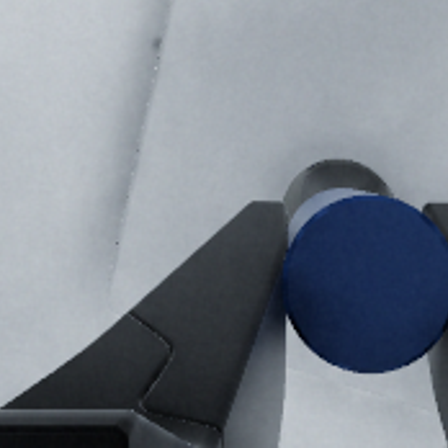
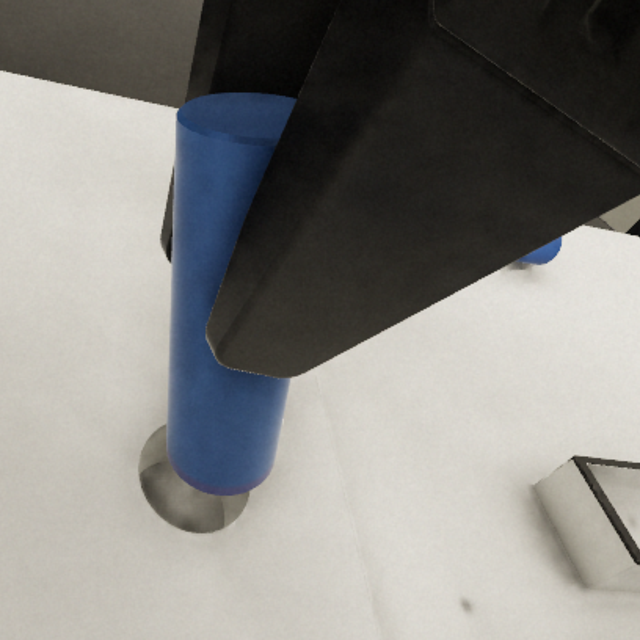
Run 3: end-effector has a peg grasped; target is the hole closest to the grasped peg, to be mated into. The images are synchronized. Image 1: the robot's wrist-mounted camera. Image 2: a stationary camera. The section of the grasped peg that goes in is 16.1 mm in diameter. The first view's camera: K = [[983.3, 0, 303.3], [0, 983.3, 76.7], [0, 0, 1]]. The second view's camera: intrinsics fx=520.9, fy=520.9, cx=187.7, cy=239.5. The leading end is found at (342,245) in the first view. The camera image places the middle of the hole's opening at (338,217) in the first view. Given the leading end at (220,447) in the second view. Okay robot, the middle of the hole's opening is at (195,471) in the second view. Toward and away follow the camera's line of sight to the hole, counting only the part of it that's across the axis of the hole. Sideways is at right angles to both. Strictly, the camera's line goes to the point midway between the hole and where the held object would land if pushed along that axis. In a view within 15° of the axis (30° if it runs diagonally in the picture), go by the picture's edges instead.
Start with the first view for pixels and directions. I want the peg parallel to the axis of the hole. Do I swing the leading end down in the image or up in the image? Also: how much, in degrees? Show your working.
Leading end at (342,245)
30 mm back along its center line: (355,263)
If it were straight, that would be at (299,302)
The difference has a component of 39.2 px up in the image
At about 8.98 px/mm, that's 39.2 / 8.98 = 4.4 mm
Its rear end leans asin(4.4 / 30) = 8° that way, so its leading end points down in the image
=> 8 degrees up
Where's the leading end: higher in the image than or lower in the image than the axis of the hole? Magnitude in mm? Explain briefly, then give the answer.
Leading end at (342,245), hole at (338,217)
Gap along the axis ≈ 4.1 mm
Pushed straight in, it lands at (346,239)
Its miss has a component of 21.9 px down in the image
Scale that way ≈ 6.87 px/mm
Offset = 21.9 / 6.87 = 3.2 mm
=> 3.2 mm lower
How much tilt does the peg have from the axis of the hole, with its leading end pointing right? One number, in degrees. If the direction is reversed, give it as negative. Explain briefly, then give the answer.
Leading end at (342,245)
30 mm back along its center line: (355,263)
If it were straight, that would be at (299,302)
The difference has a component of 54.7 px right
At about 8.94 px/mm, that's 54.7 / 8.94 = 6.1 mm
Its rear end leans asin(6.1 / 30) = 12° that way, so its leading end points left
=> -12
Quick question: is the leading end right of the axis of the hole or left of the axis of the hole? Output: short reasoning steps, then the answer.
Leading end at (342,245), hole at (338,217)
Gap along the axis ≈ 4.1 mm
Pushed straight in, it lands at (346,239)
Its miss has a component of 8.2 px right
Scale that way ≈ 6.84 px/mm
Offset = 8.2 / 6.84 = 1.2 mm
=> right
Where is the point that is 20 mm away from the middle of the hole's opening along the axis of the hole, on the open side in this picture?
(312,246)
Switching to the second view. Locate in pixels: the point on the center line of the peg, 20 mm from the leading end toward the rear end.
(231,343)
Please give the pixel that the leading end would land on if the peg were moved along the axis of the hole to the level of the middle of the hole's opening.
(213,460)
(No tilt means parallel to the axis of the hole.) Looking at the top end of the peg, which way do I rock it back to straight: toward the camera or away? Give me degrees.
Toward the camera, 3°
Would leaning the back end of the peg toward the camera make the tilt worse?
No
